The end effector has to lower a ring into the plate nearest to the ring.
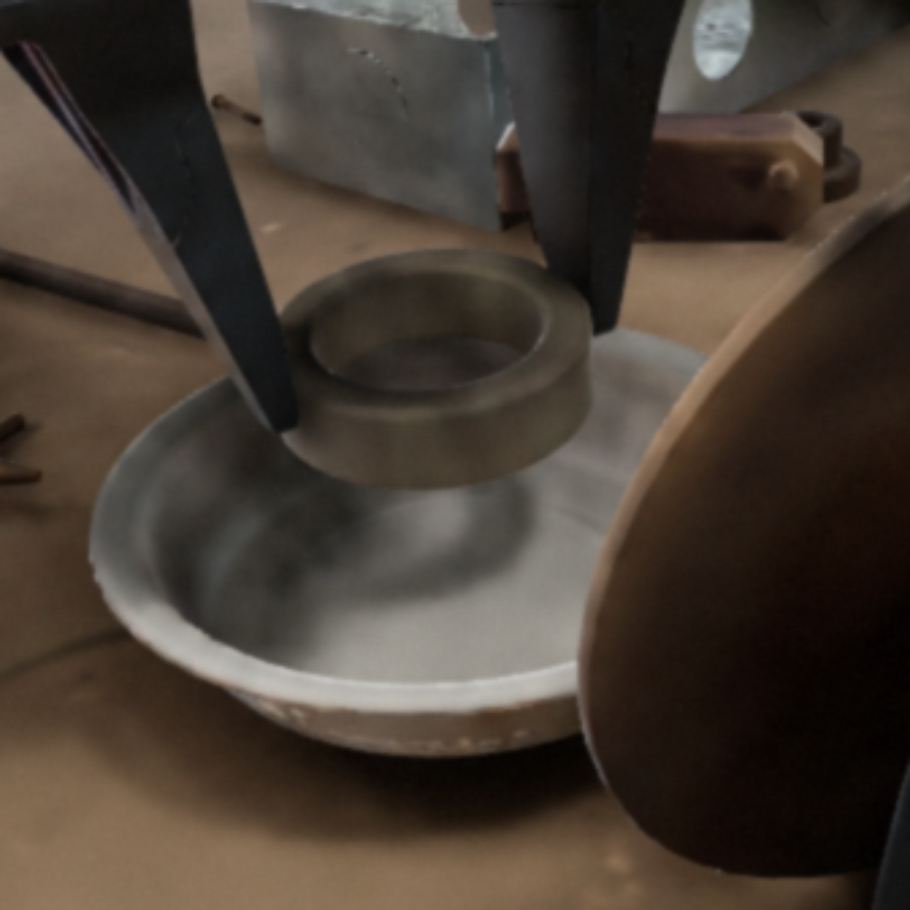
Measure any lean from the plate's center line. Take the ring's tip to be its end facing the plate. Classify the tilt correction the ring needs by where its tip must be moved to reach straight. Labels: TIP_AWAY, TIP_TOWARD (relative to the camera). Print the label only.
TIP_TOWARD

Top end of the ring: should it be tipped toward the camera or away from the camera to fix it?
away

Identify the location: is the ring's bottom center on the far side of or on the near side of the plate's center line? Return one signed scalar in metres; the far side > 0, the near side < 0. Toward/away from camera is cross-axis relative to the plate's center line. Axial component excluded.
+0.0182

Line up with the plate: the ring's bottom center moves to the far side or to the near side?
near side
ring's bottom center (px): [434, 399]
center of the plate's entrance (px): [445, 474]
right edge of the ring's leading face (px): [593, 383]
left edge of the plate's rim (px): [114, 507]
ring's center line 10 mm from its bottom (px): [428, 344]
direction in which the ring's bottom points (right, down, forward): [0.11, 0.86, 0.50]
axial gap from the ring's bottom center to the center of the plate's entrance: 0.0026 m
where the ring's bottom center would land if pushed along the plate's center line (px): [435, 413]
